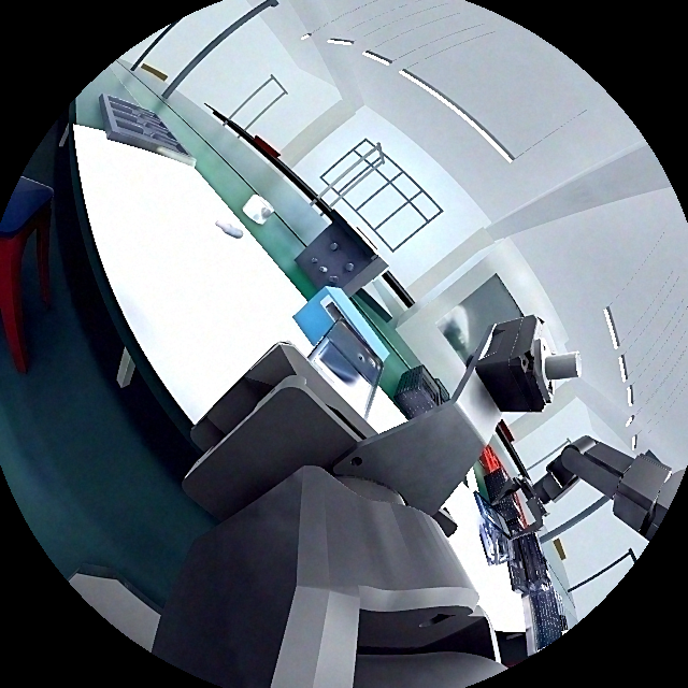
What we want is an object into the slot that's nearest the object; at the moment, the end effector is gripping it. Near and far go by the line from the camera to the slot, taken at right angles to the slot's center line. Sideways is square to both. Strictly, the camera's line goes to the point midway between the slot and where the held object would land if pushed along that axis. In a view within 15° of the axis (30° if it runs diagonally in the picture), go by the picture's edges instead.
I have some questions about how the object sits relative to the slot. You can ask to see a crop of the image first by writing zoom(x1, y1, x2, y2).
zoom(290, 270, 450, 430)
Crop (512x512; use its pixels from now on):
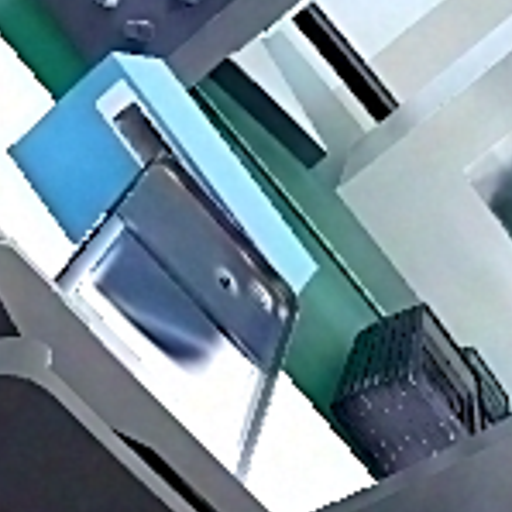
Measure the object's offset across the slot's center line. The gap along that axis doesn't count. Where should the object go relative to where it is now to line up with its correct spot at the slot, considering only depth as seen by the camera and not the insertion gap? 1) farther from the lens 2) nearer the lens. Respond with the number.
1
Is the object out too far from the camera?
No
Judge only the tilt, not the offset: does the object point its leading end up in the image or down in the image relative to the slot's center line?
up
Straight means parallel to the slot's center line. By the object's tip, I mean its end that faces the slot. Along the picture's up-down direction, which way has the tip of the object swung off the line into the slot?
Upward
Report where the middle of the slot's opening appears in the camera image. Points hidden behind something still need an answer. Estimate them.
[185, 194]
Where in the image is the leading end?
[229, 229]
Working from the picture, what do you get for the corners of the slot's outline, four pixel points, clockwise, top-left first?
[110, 119], [134, 99], [263, 272], [237, 291]
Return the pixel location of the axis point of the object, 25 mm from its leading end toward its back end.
[212, 261]
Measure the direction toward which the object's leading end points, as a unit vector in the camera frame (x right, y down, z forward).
[0.29, -0.45, 0.85]
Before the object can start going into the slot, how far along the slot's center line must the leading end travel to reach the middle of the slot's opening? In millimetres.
Can't tell exactly at this size: probably 0 to 22 mm. A closer look would help.
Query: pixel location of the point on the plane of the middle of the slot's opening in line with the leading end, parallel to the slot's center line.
[237, 224]
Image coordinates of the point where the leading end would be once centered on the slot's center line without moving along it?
[176, 197]
